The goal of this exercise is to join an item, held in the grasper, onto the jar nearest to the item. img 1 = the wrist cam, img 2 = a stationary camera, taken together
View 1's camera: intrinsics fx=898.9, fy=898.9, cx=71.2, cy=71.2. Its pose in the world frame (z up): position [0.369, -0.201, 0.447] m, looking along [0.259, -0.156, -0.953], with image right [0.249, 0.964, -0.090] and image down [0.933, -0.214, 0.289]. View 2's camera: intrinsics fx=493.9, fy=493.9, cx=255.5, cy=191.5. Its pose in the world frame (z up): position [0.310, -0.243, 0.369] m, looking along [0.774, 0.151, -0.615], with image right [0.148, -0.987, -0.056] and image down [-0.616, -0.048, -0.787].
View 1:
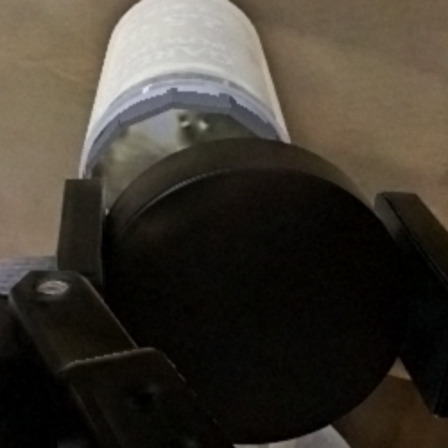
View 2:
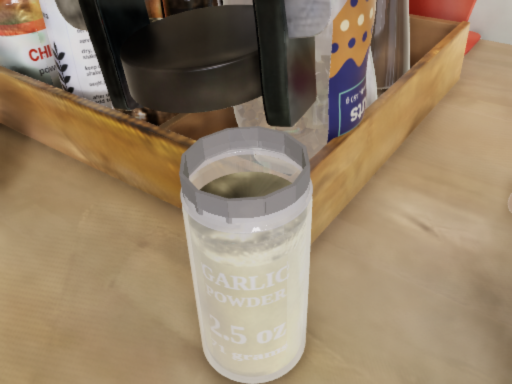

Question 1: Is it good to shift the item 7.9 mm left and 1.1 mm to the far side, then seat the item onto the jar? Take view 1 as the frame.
No. Tilt the item's rear end 4 degrees left, pivoting on its leading end. Then make that move, and push it straight on.
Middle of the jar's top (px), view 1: (189, 204)
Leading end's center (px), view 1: (239, 273)
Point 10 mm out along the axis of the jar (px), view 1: (190, 226)
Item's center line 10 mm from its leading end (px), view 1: (249, 302)
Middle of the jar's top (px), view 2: (244, 159)
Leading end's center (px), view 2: (211, 74)
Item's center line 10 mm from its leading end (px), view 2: (205, 42)
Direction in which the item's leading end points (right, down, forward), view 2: [0.13, 0.79, 0.60]
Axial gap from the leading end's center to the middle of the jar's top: 32.2 mm
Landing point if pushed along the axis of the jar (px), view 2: (221, 159)
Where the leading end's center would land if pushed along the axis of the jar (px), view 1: (226, 196)
